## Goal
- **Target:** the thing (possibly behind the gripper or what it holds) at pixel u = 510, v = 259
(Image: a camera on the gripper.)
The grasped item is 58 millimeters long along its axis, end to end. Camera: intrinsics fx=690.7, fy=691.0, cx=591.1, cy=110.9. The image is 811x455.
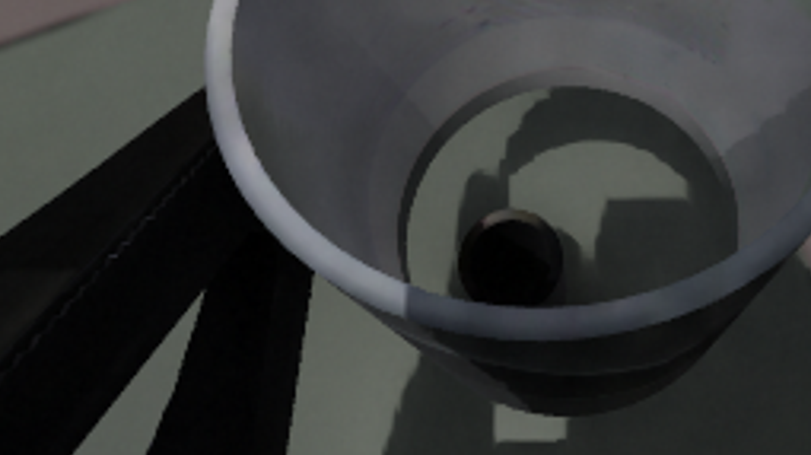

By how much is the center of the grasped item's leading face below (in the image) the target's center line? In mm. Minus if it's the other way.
-3

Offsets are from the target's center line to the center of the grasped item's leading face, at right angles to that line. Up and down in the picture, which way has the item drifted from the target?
Up

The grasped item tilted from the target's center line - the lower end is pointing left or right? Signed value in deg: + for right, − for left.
0

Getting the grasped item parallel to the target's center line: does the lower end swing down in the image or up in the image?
Up
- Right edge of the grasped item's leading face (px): [744, 226]
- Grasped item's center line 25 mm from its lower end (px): [564, 160]
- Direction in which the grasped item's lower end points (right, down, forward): [0.00, 0.47, 0.88]

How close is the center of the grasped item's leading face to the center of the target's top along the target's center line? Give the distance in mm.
Can't tell exactly when looking along the axis: about 6 to 19 mm. A look from the side would settle it.
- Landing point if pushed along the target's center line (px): [571, 244]
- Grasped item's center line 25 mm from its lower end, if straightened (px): [565, 181]
